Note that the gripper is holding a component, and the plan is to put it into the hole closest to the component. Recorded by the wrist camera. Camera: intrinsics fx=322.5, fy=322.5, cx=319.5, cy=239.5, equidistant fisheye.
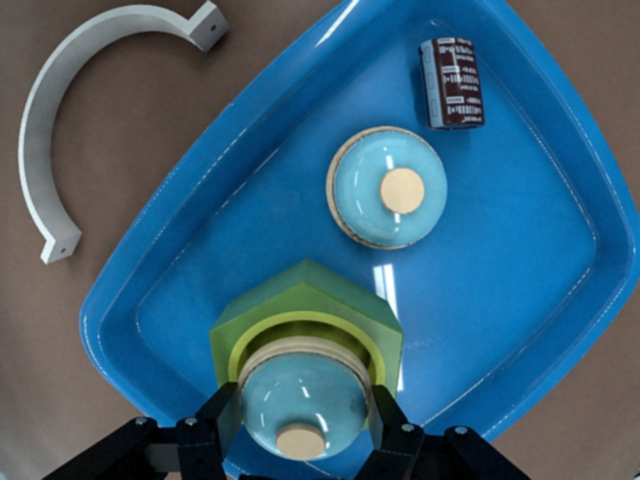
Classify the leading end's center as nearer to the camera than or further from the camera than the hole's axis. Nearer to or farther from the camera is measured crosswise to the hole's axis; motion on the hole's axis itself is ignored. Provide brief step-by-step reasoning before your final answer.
Leading end at [305, 391], hole at [306, 382]
Gap along the axis ≈ 1.9 mm
Pushed straight in, it lands at [305, 389]
Its miss has a component of 6.8 px further from the camera
Scale that way ≈ 1.52 px/mm
Offset = 6.8 / 1.52 = 4.5 mm
Final answer: further

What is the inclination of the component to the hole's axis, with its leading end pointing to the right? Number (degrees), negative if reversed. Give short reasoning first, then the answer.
Leading end at [305, 391]
30 mm back along its center line: [301, 431]
If it were straight, that would be at [301, 431]
The difference has a component of 0.2 px to the left
At about 2.33 px/mm, that's 0.2 / 2.33 = 0.1 mm
Its tail end leans asin(0.1 / 30) = 0° that way
Final answer: 0
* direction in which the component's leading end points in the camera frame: [0.01, -0.19, 0.98]
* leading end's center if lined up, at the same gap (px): [305, 384]
